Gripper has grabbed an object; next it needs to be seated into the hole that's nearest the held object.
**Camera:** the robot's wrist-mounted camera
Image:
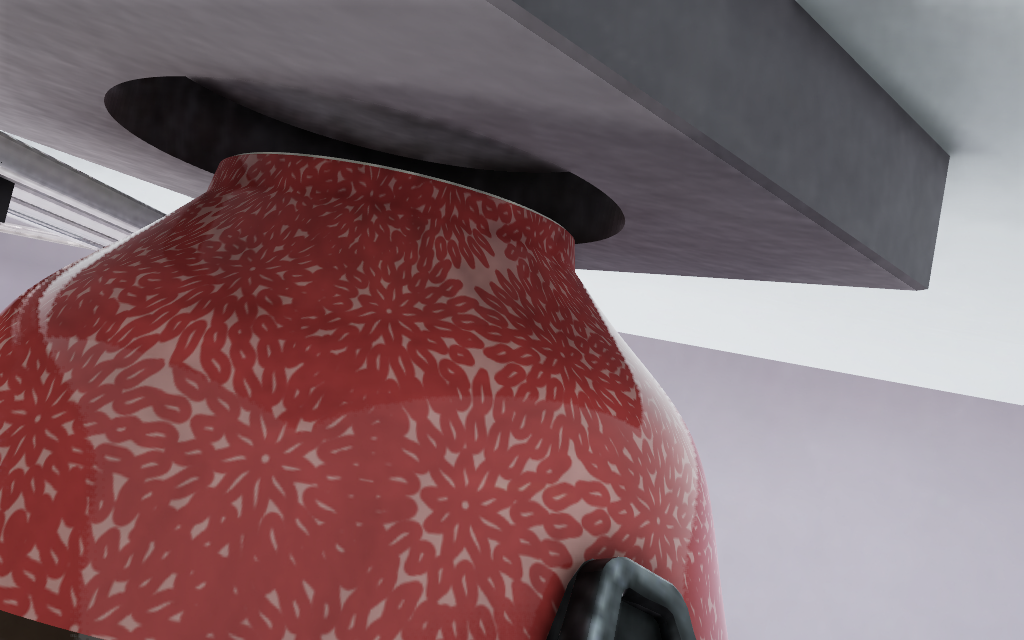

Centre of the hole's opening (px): [371, 175]
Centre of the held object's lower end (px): [399, 206]
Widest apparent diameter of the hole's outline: 533 px
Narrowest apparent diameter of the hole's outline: 115 px
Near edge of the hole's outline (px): [381, 105]
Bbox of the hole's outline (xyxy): [104, 76, 624, 244]
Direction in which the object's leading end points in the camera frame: [0.19, -0.98, 0.10]
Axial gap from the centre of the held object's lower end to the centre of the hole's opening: 2.5 mm
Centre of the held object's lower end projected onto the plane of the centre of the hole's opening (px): [403, 190]

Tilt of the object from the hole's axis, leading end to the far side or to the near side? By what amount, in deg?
0.7° to the near side

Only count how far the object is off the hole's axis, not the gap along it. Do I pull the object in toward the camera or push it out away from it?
Pull it in toward the camera, 4.7 mm.

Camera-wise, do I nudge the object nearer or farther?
nearer

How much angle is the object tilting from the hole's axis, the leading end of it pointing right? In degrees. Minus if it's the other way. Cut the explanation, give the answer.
-0.7

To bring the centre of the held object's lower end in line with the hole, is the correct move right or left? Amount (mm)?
5.0 mm left

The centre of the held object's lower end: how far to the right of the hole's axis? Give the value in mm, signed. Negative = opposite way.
5.0
